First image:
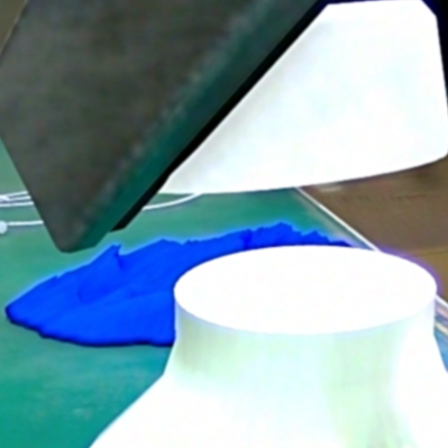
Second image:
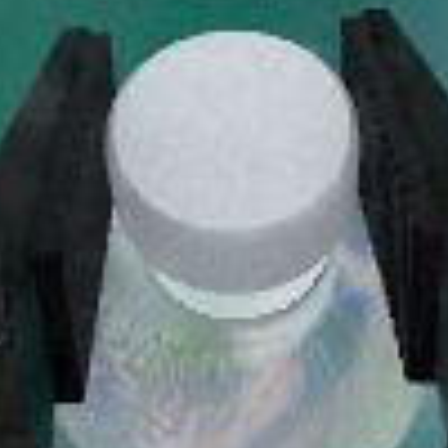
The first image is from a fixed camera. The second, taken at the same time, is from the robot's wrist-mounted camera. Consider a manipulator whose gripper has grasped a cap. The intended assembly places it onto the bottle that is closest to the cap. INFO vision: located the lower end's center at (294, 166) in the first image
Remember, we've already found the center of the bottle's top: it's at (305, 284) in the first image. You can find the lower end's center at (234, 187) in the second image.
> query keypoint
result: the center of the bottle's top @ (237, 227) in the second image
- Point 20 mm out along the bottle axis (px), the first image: (303, 114)
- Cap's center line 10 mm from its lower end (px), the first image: (284, 78)
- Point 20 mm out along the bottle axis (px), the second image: (233, 182)
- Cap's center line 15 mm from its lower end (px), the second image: (231, 132)
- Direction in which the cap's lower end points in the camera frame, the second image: [0.07, 0.63, 0.77]
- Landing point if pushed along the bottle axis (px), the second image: (238, 217)
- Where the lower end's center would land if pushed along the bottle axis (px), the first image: (295, 281)
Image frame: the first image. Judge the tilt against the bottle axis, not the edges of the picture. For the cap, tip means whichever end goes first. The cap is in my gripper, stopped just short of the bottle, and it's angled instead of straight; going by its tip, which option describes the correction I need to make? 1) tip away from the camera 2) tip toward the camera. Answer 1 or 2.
1
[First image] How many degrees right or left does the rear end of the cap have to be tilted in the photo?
6° right.
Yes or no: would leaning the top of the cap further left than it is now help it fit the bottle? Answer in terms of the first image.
no
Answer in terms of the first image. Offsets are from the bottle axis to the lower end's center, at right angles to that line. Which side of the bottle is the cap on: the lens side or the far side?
the far side
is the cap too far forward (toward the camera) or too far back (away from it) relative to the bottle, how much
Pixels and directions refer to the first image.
too far back, 1.3 mm
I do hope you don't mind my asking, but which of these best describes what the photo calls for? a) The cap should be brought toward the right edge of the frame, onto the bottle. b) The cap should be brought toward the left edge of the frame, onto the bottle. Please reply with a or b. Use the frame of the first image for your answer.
a
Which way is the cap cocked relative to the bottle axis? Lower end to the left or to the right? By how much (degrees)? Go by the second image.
Left, 1°
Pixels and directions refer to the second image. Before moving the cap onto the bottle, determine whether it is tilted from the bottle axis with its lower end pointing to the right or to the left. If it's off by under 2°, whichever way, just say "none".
none
